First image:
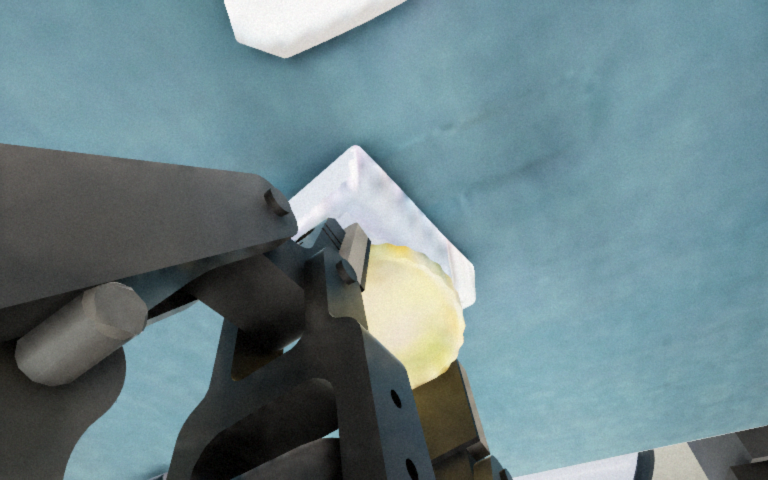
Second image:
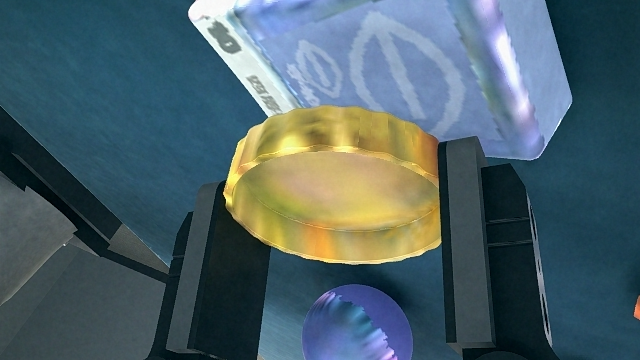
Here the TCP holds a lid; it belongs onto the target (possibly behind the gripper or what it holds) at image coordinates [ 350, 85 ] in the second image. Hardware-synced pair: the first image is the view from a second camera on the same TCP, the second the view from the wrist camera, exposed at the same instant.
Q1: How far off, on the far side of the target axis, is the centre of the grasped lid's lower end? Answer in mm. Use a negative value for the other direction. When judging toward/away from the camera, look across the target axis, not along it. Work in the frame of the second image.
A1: 4.5
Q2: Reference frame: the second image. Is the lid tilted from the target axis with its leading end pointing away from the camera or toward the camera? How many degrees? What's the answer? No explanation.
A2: 8° away
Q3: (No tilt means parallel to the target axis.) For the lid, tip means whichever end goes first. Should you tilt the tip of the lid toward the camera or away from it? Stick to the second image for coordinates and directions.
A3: toward
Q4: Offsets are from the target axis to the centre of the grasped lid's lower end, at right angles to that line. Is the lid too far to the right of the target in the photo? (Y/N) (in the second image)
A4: Y
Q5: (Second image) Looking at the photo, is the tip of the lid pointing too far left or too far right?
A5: It's pointing too far left.
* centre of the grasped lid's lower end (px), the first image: (385,311)
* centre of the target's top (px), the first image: (369,286)
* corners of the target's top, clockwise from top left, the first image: (246,265), (351,186), (478,305), (381,355)
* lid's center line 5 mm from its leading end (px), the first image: (384,320)
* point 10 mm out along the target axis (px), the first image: (369,308)
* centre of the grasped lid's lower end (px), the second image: (343,176)
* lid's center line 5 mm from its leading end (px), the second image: (341,195)
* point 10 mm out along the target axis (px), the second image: (331,118)
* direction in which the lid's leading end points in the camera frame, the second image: [0.11, -0.84, 0.54]
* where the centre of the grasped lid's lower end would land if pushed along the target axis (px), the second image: (376,113)
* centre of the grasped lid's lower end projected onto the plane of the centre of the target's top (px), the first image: (383,270)
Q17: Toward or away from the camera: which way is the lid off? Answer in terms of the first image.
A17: Toward the camera
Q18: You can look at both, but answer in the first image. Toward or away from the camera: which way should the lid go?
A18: Away from the camera
